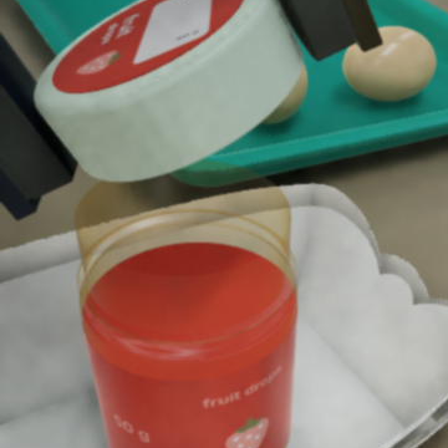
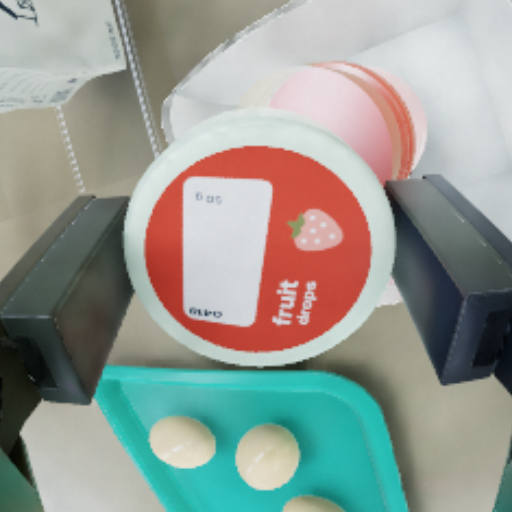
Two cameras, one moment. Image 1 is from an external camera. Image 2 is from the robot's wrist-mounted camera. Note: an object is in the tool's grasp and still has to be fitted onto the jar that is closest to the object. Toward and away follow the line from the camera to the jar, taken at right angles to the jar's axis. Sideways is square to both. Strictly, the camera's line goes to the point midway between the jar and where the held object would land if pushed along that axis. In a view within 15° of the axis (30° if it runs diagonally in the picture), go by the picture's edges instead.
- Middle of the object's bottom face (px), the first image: (192, 103)
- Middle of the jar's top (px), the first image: (186, 210)
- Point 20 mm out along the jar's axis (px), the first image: (180, 131)
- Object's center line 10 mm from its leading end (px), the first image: (168, 64)
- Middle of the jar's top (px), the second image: (303, 156)
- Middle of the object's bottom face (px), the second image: (259, 228)
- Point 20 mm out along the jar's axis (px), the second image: (270, 172)
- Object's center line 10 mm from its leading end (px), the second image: (259, 245)
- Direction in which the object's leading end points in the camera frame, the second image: [-0.01, -0.34, 0.94]
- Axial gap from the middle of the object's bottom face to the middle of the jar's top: 20.0 mm
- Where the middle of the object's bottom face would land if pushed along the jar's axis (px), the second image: (292, 204)
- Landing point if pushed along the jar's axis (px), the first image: (197, 179)
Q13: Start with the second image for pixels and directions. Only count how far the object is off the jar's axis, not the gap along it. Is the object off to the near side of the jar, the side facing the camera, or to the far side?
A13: far
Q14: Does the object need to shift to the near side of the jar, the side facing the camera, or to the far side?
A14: near
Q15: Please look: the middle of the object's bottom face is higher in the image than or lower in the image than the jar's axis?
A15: Lower
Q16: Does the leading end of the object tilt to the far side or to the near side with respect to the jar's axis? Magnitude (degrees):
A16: 21.5° to the far side
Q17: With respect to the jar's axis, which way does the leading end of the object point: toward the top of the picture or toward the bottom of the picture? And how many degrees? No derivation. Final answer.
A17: 15.3° up
